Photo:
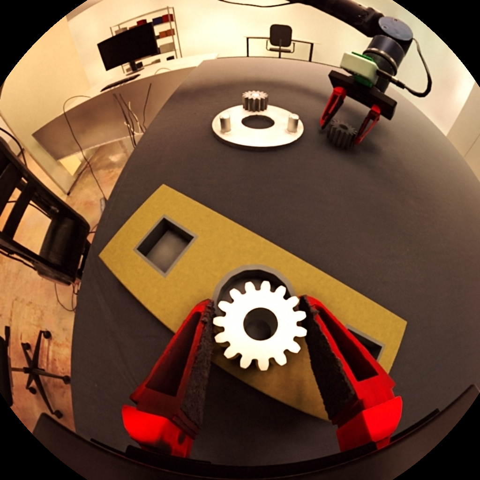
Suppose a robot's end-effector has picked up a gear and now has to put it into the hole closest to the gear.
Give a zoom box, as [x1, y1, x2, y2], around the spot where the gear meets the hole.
[170, 230, 420, 480]
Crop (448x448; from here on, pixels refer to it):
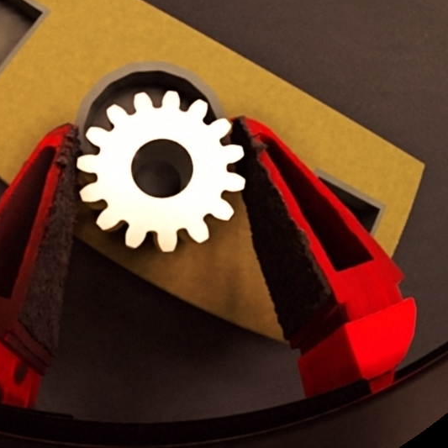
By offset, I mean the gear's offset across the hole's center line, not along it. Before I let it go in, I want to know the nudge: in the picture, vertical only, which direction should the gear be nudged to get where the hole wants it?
Up
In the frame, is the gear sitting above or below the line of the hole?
Below
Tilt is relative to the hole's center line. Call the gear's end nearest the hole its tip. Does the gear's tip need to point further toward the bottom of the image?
No
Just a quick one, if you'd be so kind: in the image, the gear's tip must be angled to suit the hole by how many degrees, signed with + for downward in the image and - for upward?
-9°
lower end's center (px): (156, 183)
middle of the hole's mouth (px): (151, 134)
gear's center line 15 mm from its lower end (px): (159, 175)
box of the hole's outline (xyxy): [84, 70, 218, 201]
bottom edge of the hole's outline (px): (152, 202)
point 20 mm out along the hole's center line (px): (154, 124)
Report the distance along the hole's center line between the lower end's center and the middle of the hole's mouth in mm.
Hard to tell from nearly end-on: about 0 to 11 mm. A side view would help.
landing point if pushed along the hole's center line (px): (156, 183)
